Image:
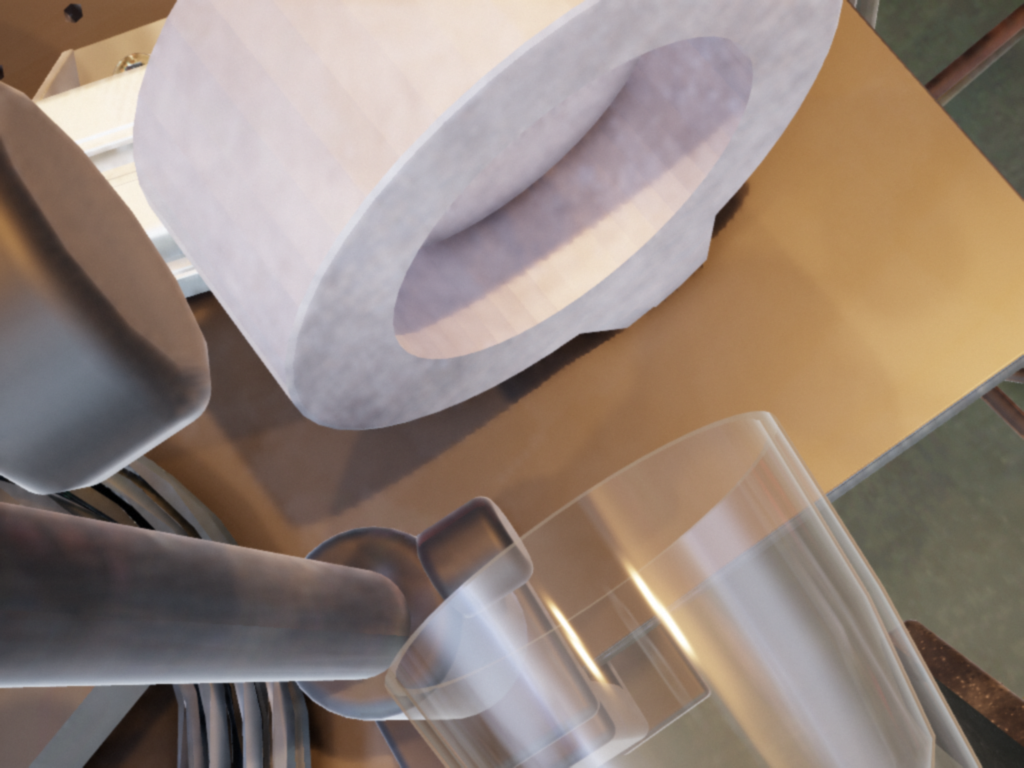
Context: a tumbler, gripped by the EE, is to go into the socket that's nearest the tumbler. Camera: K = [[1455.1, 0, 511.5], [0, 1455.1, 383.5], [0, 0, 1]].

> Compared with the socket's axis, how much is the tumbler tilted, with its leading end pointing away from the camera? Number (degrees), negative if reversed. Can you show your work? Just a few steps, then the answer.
Leading end at [586, 559]
30 mm back along its center line: [694, 713]
If it were straight, that would be at [702, 708]
The difference has a component of 0.5 px toward the camera
At about 0.62 px/mm, that's 0.5 / 0.62 = 0.8 mm
Its rear end leans asin(0.8 / 30) = 2° that way, so its leading end points away from the camera
Answer: 2

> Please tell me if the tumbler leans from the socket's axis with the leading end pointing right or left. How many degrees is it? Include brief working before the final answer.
Leading end at [586, 559]
30 mm back along its center line: [694, 713]
If it were straight, that would be at [702, 708]
The difference has a component of 9.2 px left
At about 6.35 px/mm, that's 9.2 / 6.35 = 1.4 mm
Its rear end leans asin(1.4 / 30) = 3° that way, so its leading end points right
Answer: Right, 3°
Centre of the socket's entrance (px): [577, 209]
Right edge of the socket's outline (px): [752, 66]
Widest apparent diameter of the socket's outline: 455 px
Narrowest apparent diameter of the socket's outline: 164 px
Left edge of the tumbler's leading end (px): [398, 695]
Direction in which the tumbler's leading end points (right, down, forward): [-0.55, -0.77, 0.32]
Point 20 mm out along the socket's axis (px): [648, 292]
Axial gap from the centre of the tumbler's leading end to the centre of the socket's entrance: 49.9 mm
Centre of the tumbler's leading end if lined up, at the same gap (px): [760, 424]
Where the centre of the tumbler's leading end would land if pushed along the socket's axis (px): [412, 334]
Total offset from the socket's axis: 36.4 mm
